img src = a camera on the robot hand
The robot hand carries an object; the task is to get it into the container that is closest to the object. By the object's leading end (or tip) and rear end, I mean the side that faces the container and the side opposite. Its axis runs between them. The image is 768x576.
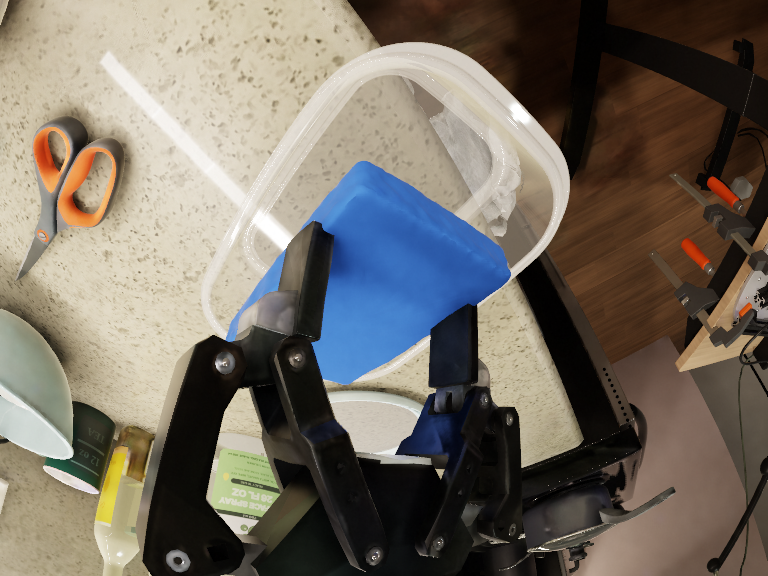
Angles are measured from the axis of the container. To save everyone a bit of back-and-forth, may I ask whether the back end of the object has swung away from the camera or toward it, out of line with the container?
Away

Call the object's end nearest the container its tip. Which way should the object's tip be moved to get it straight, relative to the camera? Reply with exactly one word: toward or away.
away

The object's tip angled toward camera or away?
toward

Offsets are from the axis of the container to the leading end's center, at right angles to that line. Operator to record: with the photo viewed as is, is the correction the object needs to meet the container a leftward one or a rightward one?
Rightward
